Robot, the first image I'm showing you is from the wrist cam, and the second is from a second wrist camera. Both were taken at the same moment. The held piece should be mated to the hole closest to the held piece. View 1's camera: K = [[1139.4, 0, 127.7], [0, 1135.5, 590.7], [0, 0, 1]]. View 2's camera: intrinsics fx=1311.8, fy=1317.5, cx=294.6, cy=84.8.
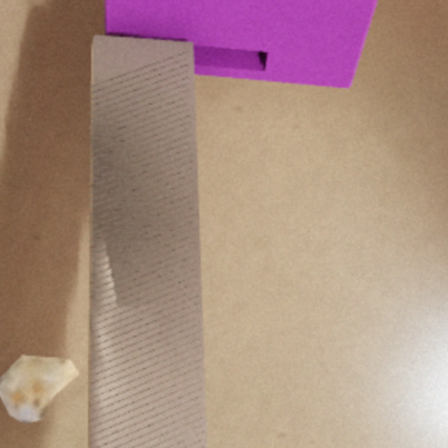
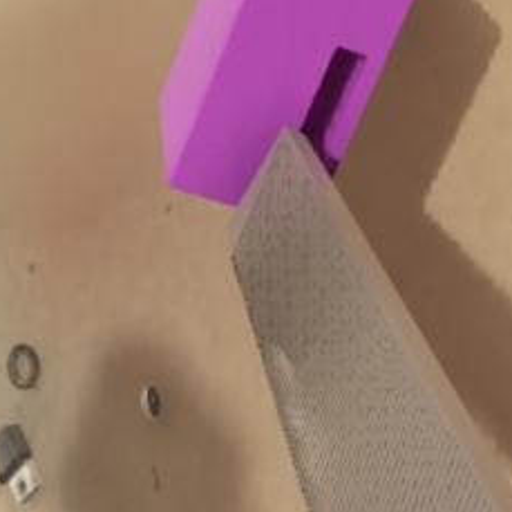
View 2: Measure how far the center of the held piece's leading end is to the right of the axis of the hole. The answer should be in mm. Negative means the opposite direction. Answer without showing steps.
-13

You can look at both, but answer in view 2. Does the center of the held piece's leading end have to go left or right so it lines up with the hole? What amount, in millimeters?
13 mm right

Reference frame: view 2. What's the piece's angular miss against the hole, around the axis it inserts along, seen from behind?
10 degrees clockwise

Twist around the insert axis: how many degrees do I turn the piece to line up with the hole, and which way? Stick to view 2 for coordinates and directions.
10°, counterclockwise

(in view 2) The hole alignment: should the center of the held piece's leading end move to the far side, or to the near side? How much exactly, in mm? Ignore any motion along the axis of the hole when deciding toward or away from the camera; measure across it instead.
7 mm to the near side

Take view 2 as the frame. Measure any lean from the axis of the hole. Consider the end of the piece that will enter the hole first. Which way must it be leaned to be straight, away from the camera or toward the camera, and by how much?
Toward the camera, 4°

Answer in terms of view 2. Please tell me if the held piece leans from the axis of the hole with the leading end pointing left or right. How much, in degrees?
4° left

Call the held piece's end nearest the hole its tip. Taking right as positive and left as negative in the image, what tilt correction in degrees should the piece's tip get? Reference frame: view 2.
4°

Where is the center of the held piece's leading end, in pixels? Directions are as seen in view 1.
[142, 42]

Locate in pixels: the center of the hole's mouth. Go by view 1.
[211, 56]

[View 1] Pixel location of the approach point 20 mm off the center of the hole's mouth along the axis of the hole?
[203, 143]

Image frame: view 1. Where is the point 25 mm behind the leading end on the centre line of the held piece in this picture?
[142, 156]

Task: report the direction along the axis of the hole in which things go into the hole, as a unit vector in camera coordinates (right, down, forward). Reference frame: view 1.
[0.10, -0.97, 0.22]

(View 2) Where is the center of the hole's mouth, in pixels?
[326, 111]

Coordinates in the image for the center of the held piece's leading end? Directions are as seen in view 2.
[264, 179]

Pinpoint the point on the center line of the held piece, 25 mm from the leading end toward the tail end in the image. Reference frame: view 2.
[291, 241]

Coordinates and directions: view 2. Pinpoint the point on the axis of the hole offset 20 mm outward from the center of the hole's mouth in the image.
[345, 162]

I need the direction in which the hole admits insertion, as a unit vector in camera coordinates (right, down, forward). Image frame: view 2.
[-0.13, -0.37, 0.92]

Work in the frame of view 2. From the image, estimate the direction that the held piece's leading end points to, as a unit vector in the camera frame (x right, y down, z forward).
[-0.18, -0.30, 0.94]

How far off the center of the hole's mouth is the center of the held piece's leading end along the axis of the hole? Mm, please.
3 mm

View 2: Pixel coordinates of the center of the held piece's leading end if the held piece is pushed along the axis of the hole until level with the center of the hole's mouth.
[262, 172]

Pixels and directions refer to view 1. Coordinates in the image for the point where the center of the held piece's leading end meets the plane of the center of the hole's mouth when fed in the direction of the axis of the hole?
[143, 29]
